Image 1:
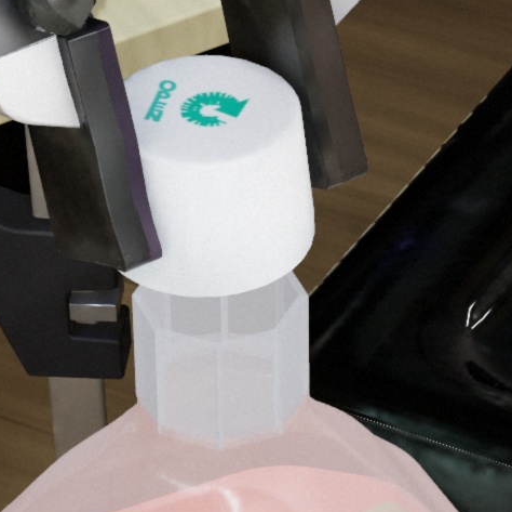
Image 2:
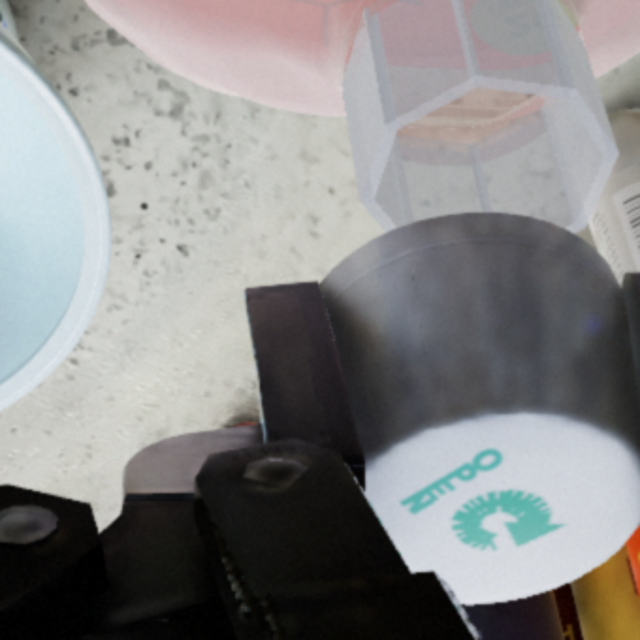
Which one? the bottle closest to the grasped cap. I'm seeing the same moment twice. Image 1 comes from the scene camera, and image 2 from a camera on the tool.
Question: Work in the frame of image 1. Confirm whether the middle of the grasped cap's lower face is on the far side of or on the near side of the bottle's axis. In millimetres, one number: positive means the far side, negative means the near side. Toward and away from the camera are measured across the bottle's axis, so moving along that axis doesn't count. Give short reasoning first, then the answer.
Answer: Image 1: leading end at [207, 233], bottle at [219, 295]
Image 2: leading end at [459, 331], bottle at [488, 178]
Let g be the gap along the axis, d the offset away from image 1's camera, and s the offset to the right in image 1
s ≈ -1.7 mm
In image 1 it looks 9.5 mm out along the axis: 0.8 g + 0.6 d = 9.5
In image 2 it looks 14.2 mm out along the axis: 0.67 g - 0.51 d + 0.54 s = 14.2
Solving: g = 17.2 mm, d = -7.1 mm
Final answer: -7.1
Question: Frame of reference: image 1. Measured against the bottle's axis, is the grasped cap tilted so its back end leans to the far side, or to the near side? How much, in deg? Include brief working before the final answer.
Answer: If it were straight, the grasped cap would be seen about 54° from end-on
It's seen about 53° from end-on
Its back end leans 54 - 53 = 1° to the near side, so its leading end points to the far side
Final answer: Near side, 1 deg
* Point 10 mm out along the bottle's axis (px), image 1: [218, 243]
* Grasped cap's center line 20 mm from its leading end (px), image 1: [203, 125]
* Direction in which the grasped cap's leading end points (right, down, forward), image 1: [0.06, 0.79, 0.61]
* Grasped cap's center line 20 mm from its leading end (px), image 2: [488, 486]
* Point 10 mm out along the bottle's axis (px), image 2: [503, 242]
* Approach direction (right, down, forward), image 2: [-0.08, -0.72, 0.69]
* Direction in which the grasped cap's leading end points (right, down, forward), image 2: [-0.06, -0.73, 0.68]
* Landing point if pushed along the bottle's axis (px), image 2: [436, 216]
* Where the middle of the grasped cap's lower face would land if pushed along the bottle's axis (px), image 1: [209, 322]
